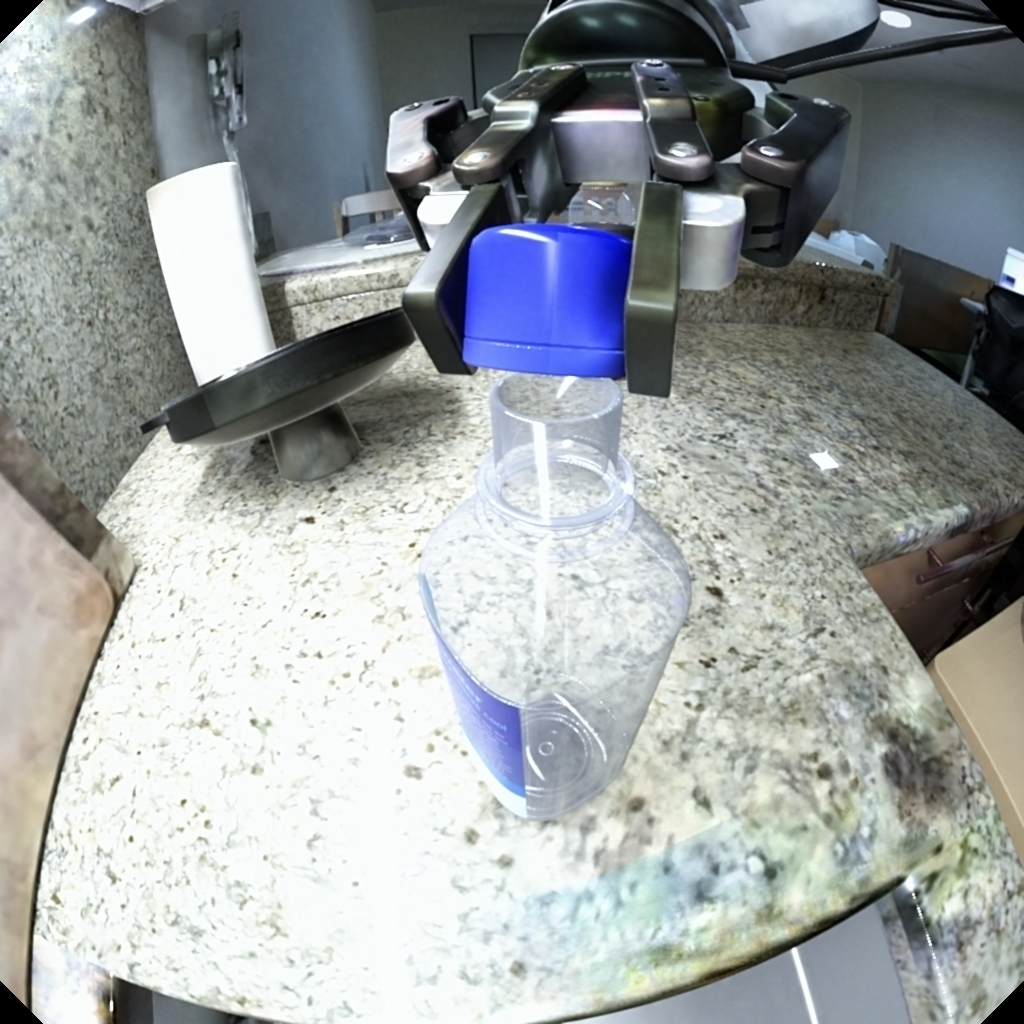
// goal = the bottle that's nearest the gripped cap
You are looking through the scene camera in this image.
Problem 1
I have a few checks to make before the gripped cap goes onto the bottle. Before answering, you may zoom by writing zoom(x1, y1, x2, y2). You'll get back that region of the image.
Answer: zoom(390, 180, 740, 530)
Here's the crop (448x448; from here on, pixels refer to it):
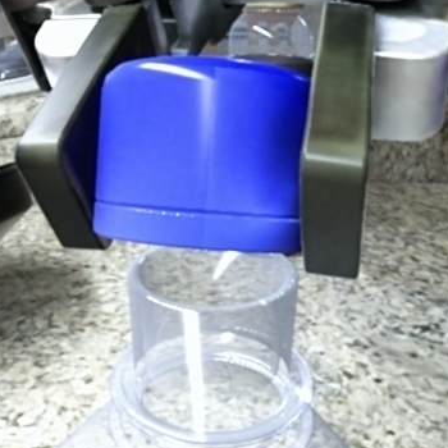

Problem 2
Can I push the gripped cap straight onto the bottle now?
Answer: Not yet. Tilt the gripped cap's top 4 deg left and 17 deg toward the camera, pivoting on its lower end. Shift the gripped cap 1.2 mm right and 1.5 mm away from the camera. Then guide it straight on.
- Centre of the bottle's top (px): (212, 270)
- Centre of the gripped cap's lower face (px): (204, 236)
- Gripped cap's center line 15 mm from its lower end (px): (211, 130)
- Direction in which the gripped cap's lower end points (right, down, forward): [-0.05, 0.91, 0.41]
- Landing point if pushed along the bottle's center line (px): (204, 274)
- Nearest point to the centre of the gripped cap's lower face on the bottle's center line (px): (212, 232)
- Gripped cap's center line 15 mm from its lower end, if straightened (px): (203, 132)
